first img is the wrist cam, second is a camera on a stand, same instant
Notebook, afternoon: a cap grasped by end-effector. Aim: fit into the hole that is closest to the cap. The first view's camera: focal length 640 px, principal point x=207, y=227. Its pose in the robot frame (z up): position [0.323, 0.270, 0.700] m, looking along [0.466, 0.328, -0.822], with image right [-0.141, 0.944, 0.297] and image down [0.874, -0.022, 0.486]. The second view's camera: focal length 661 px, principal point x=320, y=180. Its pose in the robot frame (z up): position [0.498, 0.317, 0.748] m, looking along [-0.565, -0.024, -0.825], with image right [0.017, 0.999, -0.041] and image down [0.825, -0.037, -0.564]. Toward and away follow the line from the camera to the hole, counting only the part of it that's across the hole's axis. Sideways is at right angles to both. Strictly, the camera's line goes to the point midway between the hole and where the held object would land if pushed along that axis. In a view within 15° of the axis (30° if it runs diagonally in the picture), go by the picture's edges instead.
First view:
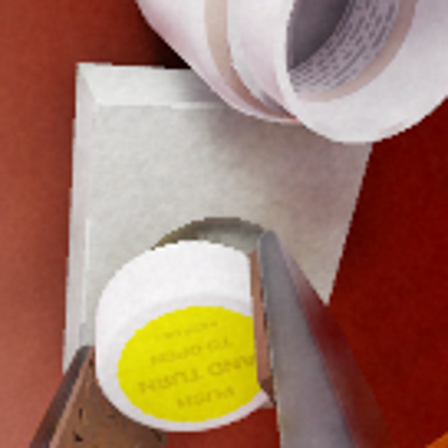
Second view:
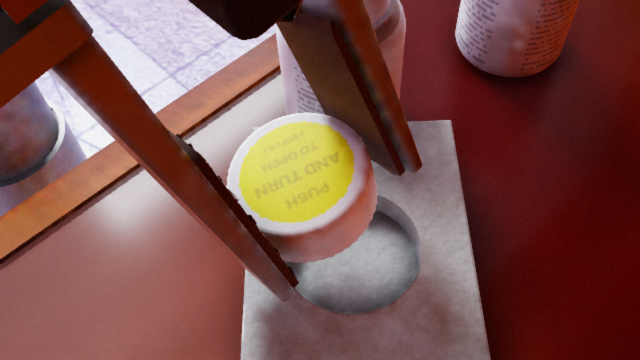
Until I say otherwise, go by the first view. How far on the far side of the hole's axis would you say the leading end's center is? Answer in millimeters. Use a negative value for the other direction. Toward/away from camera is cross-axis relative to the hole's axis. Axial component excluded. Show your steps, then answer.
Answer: The first view: leading end at x=188, y=316, hole at x=209, y=290
The second view: leading end at x=308, y=199, hole at x=351, y=248
Let g be the gap along the axis, d the offset away from the first view's camera, and s the offset to the right in the first view
s ≈ -6.9 mm
In the first view it looks 2.8 mm out along the axis: 0.64 g + 0.77 d + 0.03 s = 2.8
In the second view it looks 13.2 mm out along the axis: 0.48 g - 0.75 d + 0.45 s = 13.2
Solving: g = 17.4 mm, d = -10.6 mm
=> -10.6
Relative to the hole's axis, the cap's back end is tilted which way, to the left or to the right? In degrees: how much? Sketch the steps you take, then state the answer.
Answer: Leading end at x=188, y=316
10 mm back along its center line: x=193, y=349
If it were straight, that would be at x=202, y=347
The difference has a component of 8.6 px to the left
At about 5.14 px/mm, that's 8.6 / 5.14 = 1.7 mm
Its back end leans asin(1.7 / 10) = 10° that way, so its leading end points to the right
=> Left, 10°
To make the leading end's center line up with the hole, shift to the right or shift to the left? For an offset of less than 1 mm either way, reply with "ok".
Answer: Right
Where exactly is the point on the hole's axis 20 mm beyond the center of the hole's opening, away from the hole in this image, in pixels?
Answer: x=237, y=342
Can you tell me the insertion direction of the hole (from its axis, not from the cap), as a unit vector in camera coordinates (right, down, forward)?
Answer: [-0.30, -0.49, 0.82]
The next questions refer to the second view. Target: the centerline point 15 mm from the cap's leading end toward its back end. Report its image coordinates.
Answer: x=295, y=170
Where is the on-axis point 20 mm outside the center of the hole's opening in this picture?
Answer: x=350, y=211
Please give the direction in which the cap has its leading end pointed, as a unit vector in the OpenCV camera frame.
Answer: [0.20, 0.51, 0.84]
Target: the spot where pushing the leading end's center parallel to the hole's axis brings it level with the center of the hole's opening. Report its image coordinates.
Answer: x=312, y=231
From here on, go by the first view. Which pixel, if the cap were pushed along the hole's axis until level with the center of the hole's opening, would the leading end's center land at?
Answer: x=167, y=271
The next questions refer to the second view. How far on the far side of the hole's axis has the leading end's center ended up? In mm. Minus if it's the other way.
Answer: +6.2
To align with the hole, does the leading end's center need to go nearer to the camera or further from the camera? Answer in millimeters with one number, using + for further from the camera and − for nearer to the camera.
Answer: -6.2
